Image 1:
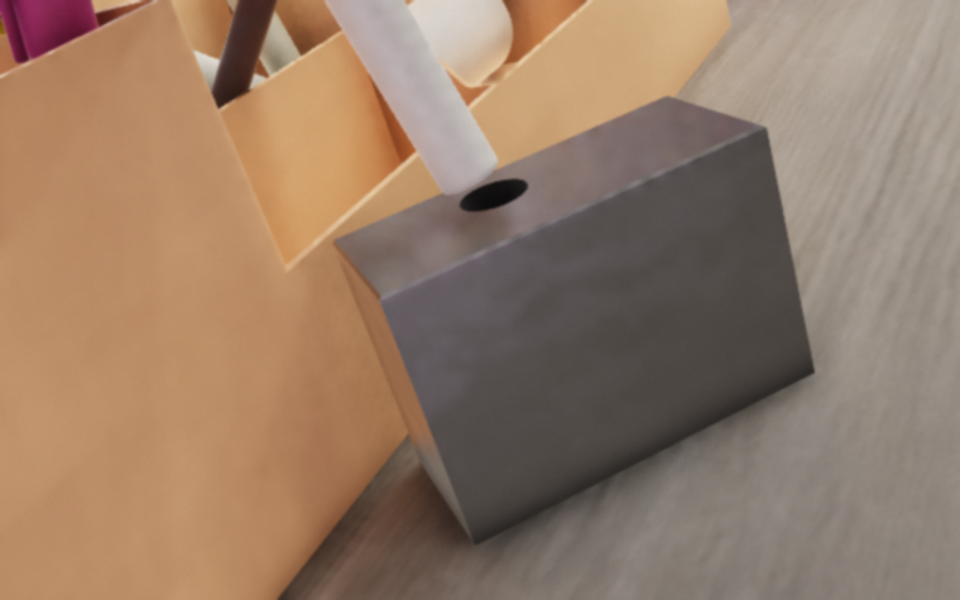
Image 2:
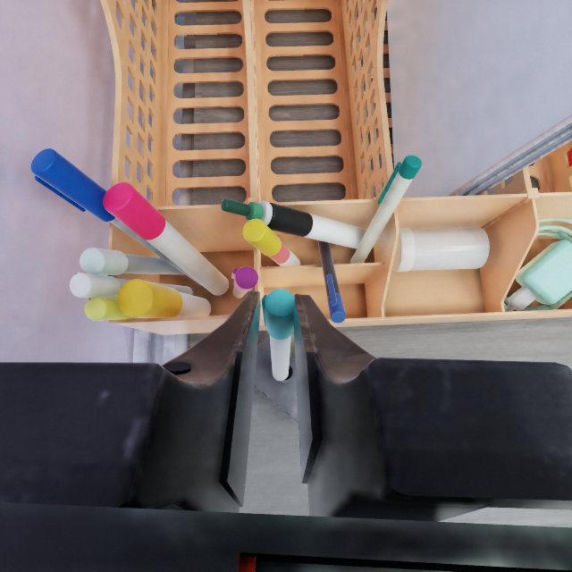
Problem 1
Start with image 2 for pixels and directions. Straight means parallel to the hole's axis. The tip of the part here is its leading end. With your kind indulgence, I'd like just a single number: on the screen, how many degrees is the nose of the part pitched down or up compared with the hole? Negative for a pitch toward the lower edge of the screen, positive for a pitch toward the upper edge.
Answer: -16°
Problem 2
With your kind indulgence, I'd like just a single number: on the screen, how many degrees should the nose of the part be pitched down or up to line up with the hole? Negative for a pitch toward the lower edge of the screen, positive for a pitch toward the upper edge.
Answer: +16°
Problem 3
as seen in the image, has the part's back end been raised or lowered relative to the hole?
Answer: it's been raised.
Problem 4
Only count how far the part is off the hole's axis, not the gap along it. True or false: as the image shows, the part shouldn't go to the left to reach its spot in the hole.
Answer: True
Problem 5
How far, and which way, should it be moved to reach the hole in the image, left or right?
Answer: 3.4 mm right
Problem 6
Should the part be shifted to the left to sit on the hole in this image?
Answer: No
